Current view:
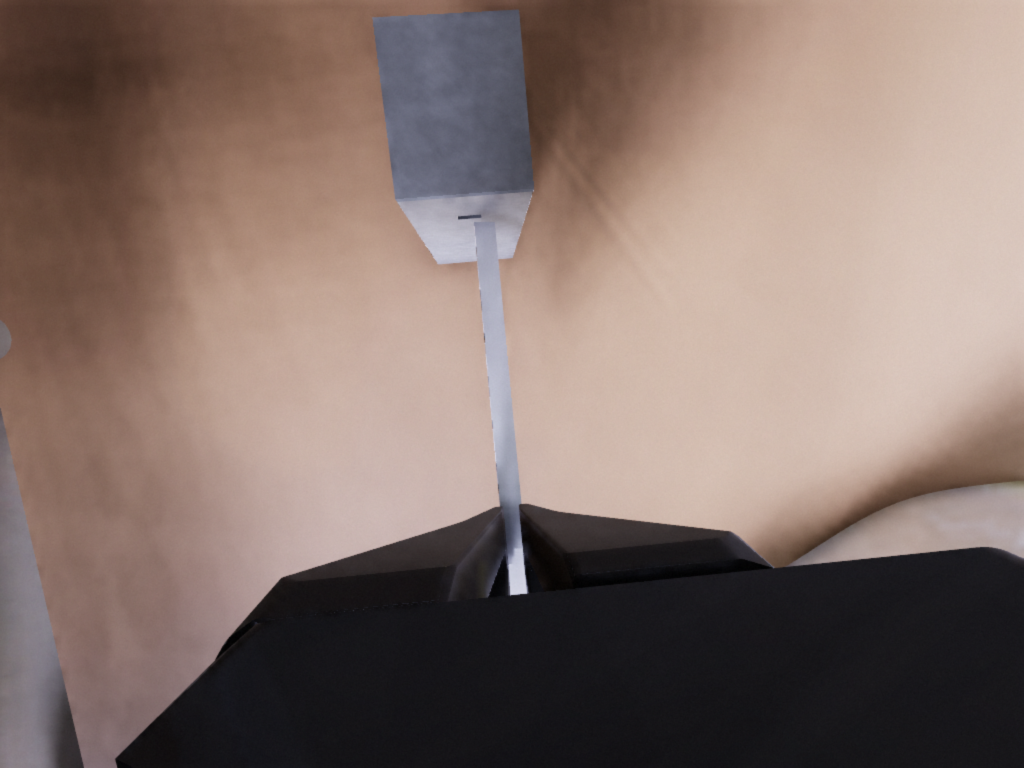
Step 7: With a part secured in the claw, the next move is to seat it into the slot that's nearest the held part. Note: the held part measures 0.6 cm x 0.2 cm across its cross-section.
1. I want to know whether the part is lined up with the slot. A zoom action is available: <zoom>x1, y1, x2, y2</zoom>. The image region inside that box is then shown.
<zoom>420, 180, 550, 310</zoom>
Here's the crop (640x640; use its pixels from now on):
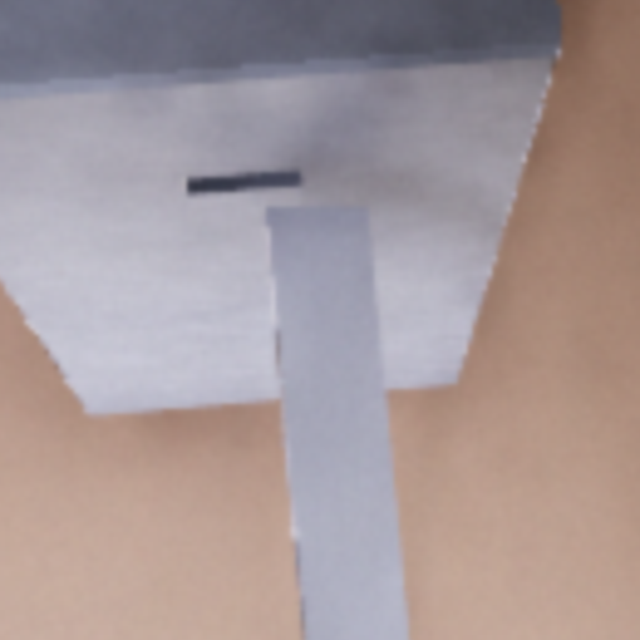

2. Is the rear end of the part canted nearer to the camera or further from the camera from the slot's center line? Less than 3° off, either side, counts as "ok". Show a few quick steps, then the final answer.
If it were straight, the part would be seen about 74° from end-on
It's seen about 65° from end-on
Its rear end leans 74 - 65 = 9° nearer to the camera, so its leading end points further from the camera
Answer: nearer

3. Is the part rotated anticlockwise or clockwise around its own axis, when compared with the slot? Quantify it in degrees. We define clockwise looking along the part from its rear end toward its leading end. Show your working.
Across its leading end, its midline runs from [265, 214] to [365, 212]
Matched to the slot, that would run from [265, 217] to [366, 210]
So it's rolled about 6° clockwise
Answer: clockwise, 6°

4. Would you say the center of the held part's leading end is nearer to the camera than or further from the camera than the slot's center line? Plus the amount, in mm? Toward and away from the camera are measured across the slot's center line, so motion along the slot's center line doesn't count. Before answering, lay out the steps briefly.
Leading end at [315, 213], slot at [243, 182]
Gap along the axis ≈ 3.4 mm
Pushed straight in, it lands at [309, 154]
Its miss has a component of 22.6 px nearer to the camera
Scale that way ≈ 5.31 px/mm
Offset = 22.6 / 5.31 = 4.3 mm
Answer: nearer, 4.3 mm

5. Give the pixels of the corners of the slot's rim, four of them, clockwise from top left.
[183, 179], [302, 169], [302, 185], [187, 195]

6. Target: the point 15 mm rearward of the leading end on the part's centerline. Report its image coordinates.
[339, 462]

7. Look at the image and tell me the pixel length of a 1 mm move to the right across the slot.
16.4

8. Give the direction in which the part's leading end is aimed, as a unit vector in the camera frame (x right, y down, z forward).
[-0.10, -0.99, 0.05]

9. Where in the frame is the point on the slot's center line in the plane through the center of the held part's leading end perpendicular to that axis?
[249, 239]
